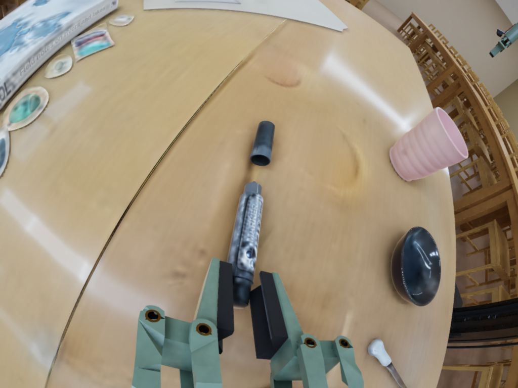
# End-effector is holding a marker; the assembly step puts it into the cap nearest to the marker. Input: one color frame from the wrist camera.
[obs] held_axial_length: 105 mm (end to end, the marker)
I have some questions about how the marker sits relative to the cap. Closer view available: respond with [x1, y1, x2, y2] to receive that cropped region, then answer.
[190, 130, 310, 250]
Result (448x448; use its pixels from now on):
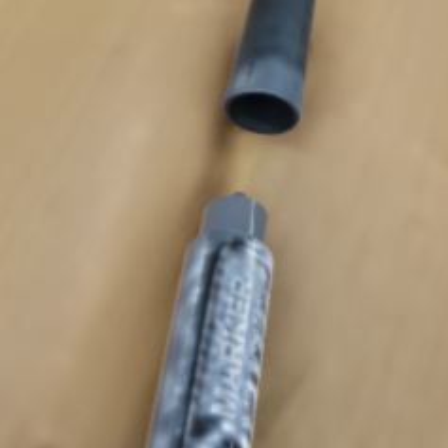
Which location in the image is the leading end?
[240, 194]
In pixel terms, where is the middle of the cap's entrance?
[261, 113]
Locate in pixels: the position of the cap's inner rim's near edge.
[265, 94]
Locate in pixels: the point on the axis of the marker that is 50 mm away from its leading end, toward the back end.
[209, 379]
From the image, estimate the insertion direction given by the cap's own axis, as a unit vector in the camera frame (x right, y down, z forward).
[0.15, -0.88, 0.44]
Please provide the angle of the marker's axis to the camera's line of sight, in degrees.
46°
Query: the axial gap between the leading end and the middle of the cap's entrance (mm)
21.9 mm
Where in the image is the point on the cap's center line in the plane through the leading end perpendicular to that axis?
[247, 191]
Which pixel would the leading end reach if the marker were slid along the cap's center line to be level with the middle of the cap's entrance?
[254, 116]
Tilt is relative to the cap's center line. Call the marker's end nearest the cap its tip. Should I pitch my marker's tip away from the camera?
No.
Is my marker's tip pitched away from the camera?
Yes.
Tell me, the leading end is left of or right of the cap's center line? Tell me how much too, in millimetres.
left, 1.5 mm
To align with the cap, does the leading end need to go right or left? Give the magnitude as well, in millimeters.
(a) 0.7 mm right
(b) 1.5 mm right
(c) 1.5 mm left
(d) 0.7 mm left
b
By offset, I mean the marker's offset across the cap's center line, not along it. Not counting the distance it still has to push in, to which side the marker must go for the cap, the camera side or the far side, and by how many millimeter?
To the camera side, 1.9 mm.
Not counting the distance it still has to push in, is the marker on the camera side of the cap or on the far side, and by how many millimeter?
On the far side, 1.9 mm.
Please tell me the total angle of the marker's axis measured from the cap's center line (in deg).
15°
